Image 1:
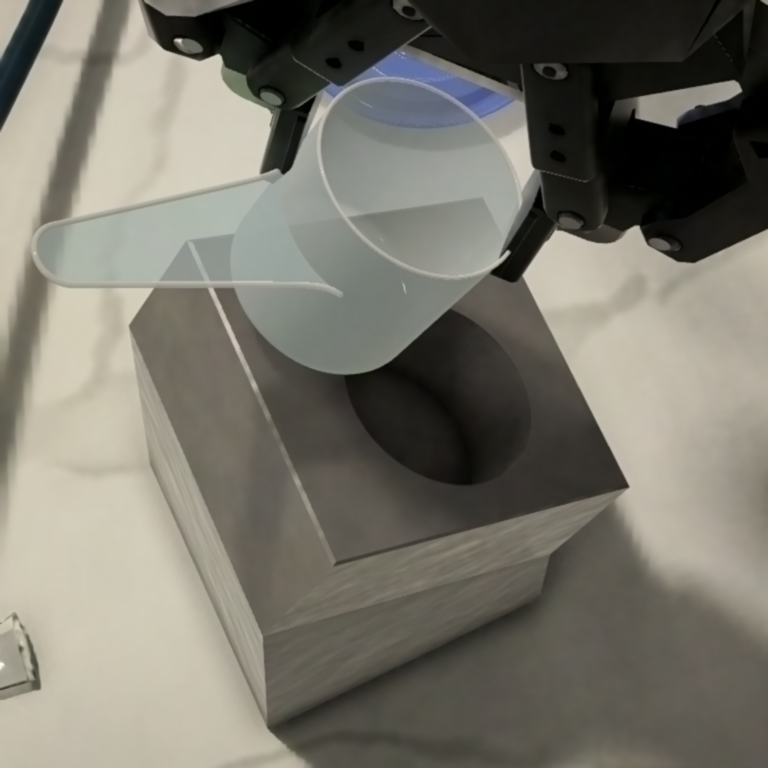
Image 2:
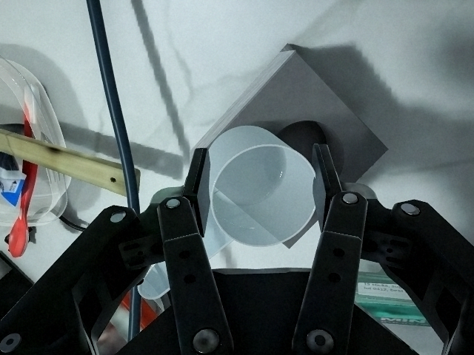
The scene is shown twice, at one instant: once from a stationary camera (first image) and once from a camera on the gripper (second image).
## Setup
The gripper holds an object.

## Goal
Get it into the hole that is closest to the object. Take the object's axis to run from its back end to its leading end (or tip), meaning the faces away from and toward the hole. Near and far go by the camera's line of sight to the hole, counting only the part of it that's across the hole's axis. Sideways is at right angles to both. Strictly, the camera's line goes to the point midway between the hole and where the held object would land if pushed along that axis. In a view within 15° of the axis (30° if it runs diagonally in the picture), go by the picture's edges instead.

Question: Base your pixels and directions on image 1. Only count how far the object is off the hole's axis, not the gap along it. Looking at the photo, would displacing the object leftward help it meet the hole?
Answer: No

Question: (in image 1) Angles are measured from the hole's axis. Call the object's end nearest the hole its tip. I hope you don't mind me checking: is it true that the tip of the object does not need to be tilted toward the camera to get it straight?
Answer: No

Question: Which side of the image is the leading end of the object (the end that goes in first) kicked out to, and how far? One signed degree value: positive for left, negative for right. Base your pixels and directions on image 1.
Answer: 3°

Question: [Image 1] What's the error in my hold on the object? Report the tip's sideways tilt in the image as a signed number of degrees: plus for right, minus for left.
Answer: -3°

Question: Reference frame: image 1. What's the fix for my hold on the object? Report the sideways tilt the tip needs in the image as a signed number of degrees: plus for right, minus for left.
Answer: 3°
